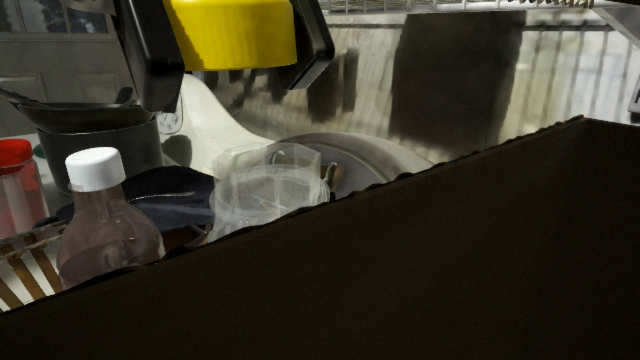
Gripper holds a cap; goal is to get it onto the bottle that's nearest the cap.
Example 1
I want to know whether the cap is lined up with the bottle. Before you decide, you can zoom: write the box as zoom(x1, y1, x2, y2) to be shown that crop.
zoom(110, 0, 370, 260)
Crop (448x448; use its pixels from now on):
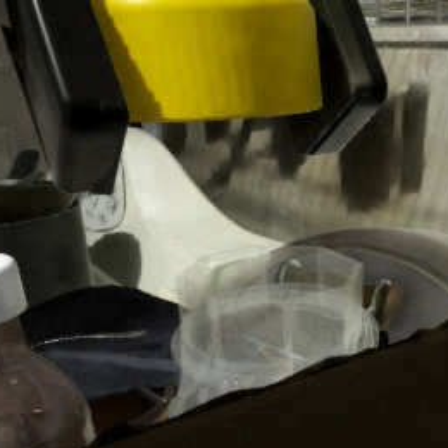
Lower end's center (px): (206, 113)
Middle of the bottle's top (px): (272, 270)
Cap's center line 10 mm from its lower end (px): (197, 43)
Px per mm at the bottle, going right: 6.2
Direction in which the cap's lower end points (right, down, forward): [0.04, 0.93, 0.35]
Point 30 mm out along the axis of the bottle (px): (262, 74)
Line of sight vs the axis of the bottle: 70.9°
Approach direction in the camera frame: [0.00, 0.92, 0.39]
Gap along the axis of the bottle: 24.2 mm
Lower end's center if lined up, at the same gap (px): (264, 116)
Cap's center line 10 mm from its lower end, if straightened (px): (200, 43)
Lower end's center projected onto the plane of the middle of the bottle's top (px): (219, 262)
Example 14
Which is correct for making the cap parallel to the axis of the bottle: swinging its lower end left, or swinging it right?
Left
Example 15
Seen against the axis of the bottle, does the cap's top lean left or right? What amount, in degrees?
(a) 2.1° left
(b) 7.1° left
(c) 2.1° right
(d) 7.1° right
a
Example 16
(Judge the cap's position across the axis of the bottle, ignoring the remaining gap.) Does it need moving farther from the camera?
No.
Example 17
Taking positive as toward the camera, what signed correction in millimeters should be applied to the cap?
+5.3 mm
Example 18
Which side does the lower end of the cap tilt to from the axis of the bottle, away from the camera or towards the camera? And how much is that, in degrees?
2.6° towards
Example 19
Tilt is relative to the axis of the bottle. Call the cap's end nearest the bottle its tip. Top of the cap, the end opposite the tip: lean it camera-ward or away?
Camera-ward
